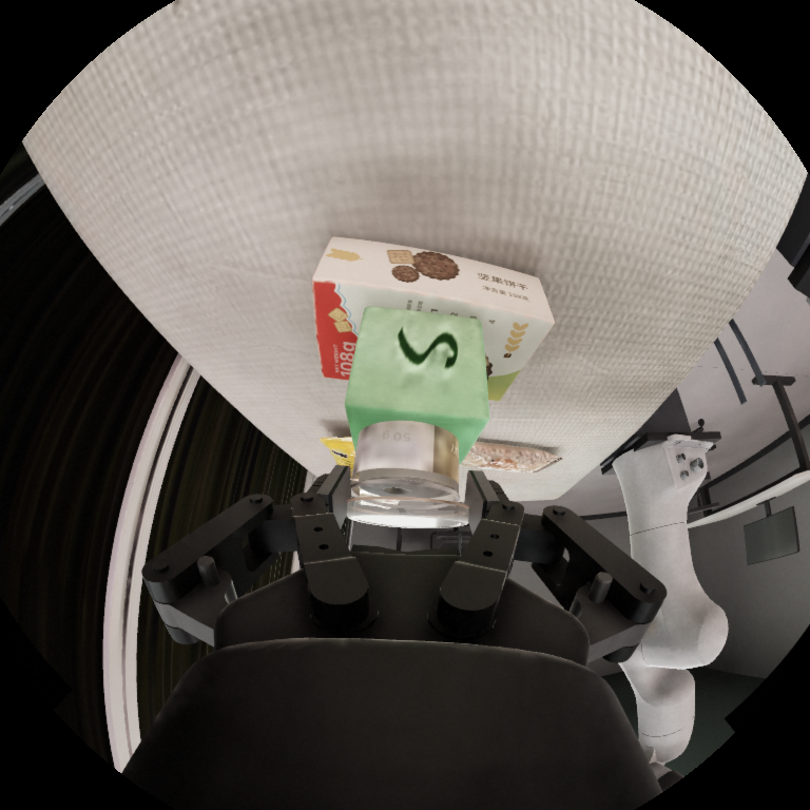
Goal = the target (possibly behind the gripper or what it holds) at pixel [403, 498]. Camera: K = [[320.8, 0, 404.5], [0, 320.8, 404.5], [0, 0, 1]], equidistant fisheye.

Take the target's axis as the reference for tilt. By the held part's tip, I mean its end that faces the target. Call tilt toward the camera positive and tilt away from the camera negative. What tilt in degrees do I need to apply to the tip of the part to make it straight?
-3°
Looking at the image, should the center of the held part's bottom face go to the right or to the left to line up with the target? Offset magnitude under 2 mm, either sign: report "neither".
left
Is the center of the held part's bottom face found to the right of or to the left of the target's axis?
right
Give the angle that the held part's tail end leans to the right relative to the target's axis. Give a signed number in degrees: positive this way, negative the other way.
1
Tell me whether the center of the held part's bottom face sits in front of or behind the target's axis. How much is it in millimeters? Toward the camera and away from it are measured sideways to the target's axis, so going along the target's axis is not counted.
Can't tell exactly from this view: probably between 8.0 mm in front and 3.0 mm behind. I'd look again from closer, or from another side.
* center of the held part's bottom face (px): (408, 507)
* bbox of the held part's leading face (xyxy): [345, 495, 471, 515]
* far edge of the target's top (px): (403, 509)
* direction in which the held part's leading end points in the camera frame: [0.06, -0.89, 0.45]
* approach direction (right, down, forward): [0.07, -0.87, 0.49]
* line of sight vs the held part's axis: 82°
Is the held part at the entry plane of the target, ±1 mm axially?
no
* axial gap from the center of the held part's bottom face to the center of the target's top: 6.0 mm
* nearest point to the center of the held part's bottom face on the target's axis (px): (403, 509)
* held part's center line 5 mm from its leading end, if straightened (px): (407, 517)
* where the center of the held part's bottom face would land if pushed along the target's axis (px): (409, 496)
